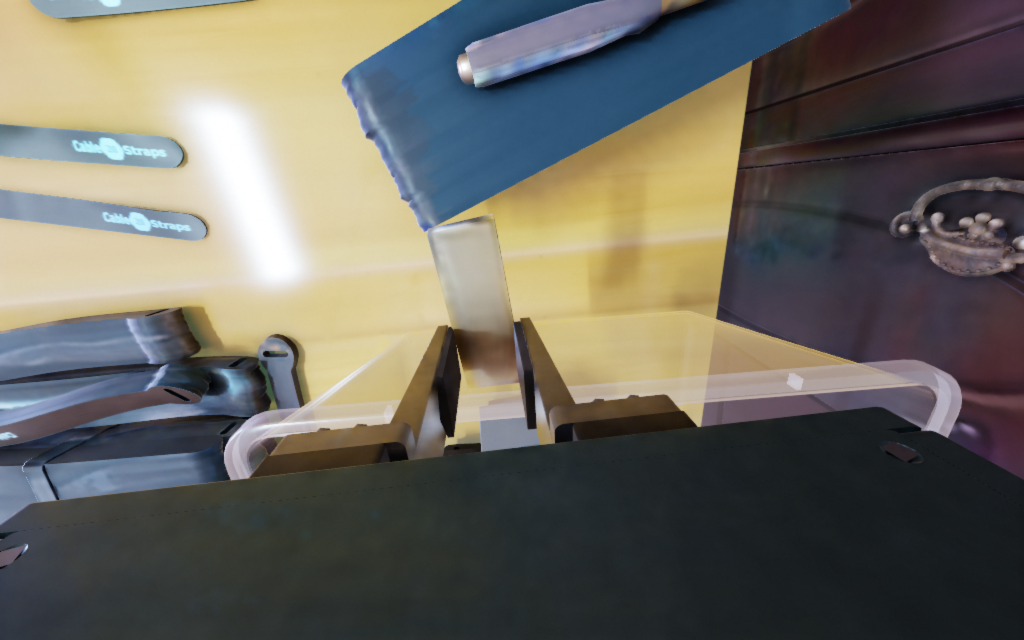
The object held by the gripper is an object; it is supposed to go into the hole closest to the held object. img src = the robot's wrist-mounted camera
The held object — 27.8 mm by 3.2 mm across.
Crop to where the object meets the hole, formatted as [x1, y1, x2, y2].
[320, 180, 680, 540]
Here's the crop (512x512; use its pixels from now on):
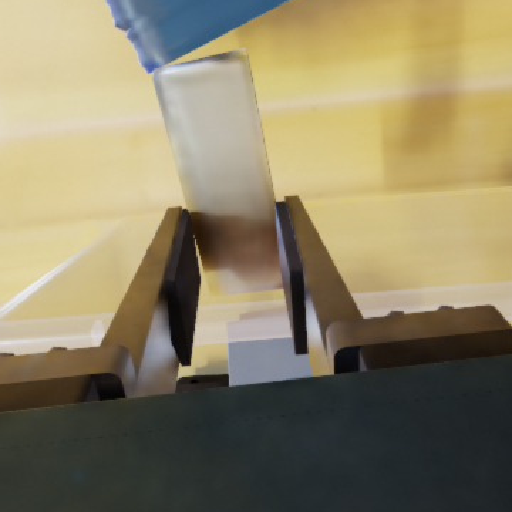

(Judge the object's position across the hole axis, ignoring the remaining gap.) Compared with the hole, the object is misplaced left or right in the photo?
Right

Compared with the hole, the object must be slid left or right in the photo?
Left

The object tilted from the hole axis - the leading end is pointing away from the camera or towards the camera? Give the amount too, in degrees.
4.2 deg towards

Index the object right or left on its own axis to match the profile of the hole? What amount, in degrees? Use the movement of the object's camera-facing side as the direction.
0.2 deg right

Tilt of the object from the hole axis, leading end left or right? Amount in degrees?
4.6 deg left

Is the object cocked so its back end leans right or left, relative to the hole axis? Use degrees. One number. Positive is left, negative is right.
-4.6

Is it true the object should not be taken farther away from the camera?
Yes

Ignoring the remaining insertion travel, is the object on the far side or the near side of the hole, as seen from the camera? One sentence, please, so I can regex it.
It is on the far side.
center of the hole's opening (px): (280, 388)
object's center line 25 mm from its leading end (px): (240, 240)
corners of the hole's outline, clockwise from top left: (245, 386), (314, 374), (317, 391), (246, 403)
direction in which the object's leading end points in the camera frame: [0.11, 0.74, 0.66]
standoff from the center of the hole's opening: 78.3 mm
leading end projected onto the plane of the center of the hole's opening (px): (284, 380)
